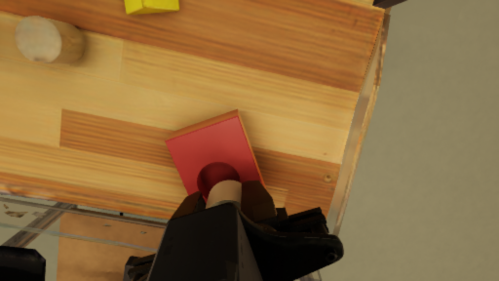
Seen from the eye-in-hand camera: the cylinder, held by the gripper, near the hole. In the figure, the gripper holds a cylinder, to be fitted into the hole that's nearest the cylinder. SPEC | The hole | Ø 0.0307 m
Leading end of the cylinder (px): (229, 199)
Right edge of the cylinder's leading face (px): (251, 201)
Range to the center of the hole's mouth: 20.8 cm
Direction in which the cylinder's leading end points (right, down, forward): [-0.03, -0.24, 0.97]
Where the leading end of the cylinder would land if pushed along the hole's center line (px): (230, 188)
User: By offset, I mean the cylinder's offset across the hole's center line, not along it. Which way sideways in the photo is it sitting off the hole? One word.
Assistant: right
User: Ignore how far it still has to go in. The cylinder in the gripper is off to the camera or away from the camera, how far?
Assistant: Away from the camera, 3.8 mm.
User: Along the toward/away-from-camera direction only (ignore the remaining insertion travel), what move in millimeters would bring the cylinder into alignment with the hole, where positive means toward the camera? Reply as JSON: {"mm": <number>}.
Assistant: {"mm": 3.8}
